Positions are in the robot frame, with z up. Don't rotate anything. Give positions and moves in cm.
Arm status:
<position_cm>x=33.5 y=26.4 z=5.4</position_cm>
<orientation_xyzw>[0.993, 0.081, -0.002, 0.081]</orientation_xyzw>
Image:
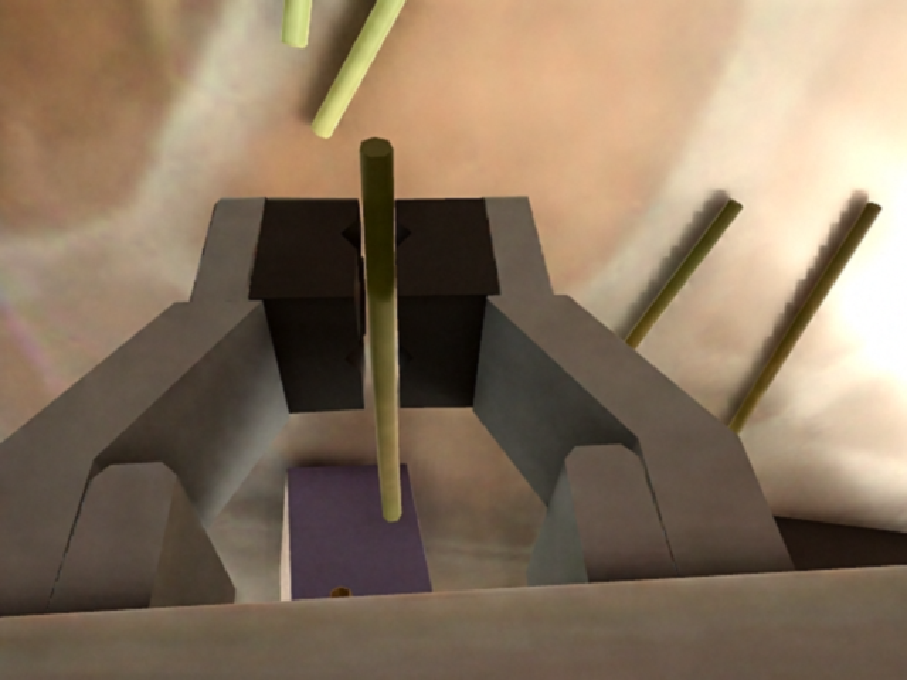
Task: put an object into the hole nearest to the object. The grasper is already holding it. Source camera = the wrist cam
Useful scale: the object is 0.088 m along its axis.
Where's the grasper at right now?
x=33.5 y=26.4 z=5.4
